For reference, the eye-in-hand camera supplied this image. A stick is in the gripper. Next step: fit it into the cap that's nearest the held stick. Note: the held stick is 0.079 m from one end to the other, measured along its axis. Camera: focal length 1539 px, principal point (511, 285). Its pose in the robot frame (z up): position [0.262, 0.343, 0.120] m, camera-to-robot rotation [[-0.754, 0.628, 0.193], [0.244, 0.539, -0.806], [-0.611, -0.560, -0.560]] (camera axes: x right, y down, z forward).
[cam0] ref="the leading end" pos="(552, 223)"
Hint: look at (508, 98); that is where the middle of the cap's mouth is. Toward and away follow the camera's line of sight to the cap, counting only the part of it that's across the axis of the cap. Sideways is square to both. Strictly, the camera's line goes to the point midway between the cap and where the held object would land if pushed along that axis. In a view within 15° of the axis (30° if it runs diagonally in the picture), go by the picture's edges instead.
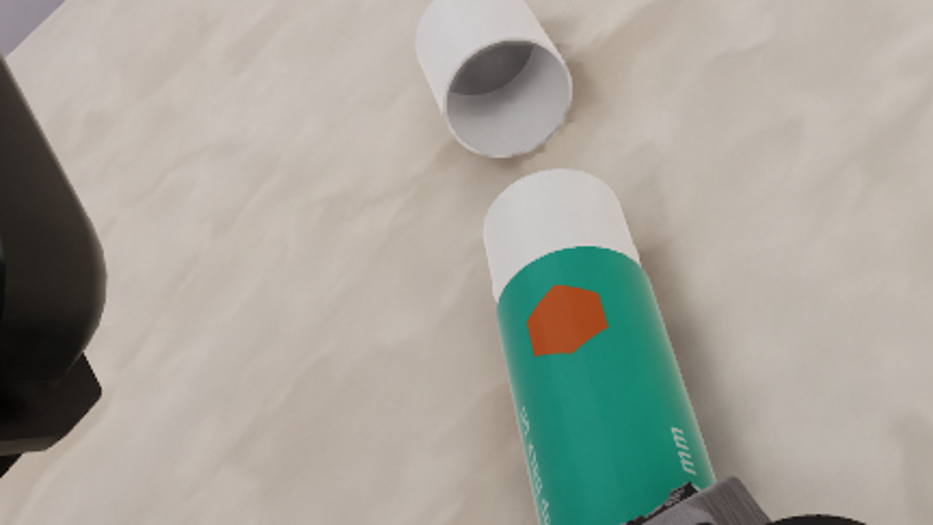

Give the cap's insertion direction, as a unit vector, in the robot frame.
[0.00, -1.00, 0.00]
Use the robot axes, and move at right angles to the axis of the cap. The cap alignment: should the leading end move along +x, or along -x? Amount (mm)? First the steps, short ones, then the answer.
Move right ≈ 2.8 mm, along [-0.97, 0.00, -0.25]
Move to the far side ≈ 0.9 mm, along [0.25, 0.00, -0.97]
x: 2.8 × -0.97 + 0.9 × 0.25 = -2.5 mm
Final answer: -x, 2.5 mm
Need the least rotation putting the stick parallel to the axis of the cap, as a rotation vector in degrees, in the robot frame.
[2, 0, 9]
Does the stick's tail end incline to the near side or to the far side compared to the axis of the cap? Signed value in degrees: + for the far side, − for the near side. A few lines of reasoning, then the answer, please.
Leading end at (552, 223)
30 mm back along its center line: (597, 390)
If it were straight, that would be at (623, 360)
The difference has a component of 16.1 px to the far side
At about 6.77 px/mm, that's 16.1 / 6.77 = 2.4 mm
Its tail end leans asin(2.4 / 30) = 5° that way, so its leading end points to the near side
Final answer: 5
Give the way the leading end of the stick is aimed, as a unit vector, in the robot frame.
[-0.16, -0.99, 0.04]
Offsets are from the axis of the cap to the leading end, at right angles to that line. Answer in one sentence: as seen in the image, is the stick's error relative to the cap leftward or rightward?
Its error is leftward.
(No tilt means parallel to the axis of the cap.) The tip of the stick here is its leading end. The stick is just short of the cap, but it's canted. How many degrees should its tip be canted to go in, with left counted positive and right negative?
+8°
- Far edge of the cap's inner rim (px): (533, 146)
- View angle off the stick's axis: 40 deg
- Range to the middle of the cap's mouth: 22.5 cm
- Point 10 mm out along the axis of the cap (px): (525, 130)
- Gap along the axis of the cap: 34.4 mm
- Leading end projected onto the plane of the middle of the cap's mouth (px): (489, 102)
